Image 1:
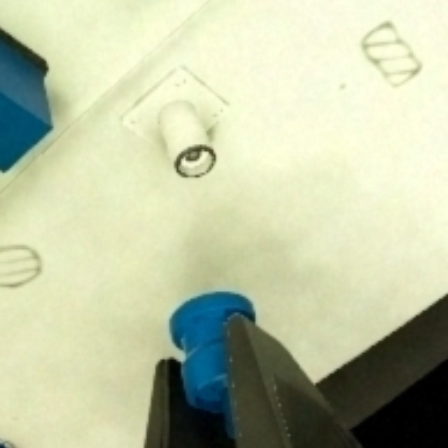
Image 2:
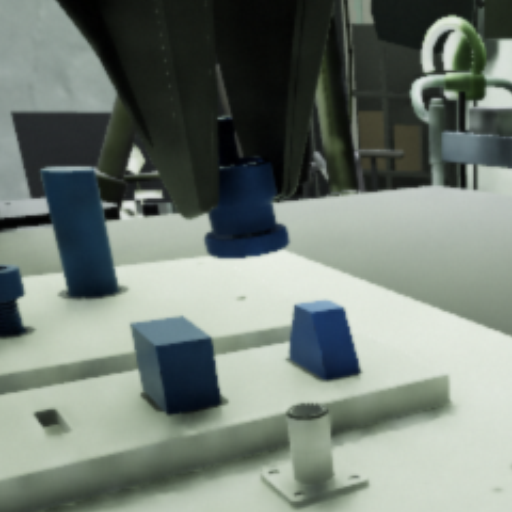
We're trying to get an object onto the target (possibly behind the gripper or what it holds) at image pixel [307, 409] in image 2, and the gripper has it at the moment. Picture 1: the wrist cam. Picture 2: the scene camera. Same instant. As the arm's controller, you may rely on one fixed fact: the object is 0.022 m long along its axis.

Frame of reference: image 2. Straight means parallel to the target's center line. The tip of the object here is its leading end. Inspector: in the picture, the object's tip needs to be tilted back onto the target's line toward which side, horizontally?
Left

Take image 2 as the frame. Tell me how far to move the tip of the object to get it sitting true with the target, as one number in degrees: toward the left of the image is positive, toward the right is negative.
5°

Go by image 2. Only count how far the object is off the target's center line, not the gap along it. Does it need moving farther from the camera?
Yes.

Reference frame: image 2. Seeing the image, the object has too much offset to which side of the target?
The left

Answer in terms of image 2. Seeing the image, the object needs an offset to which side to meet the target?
The right
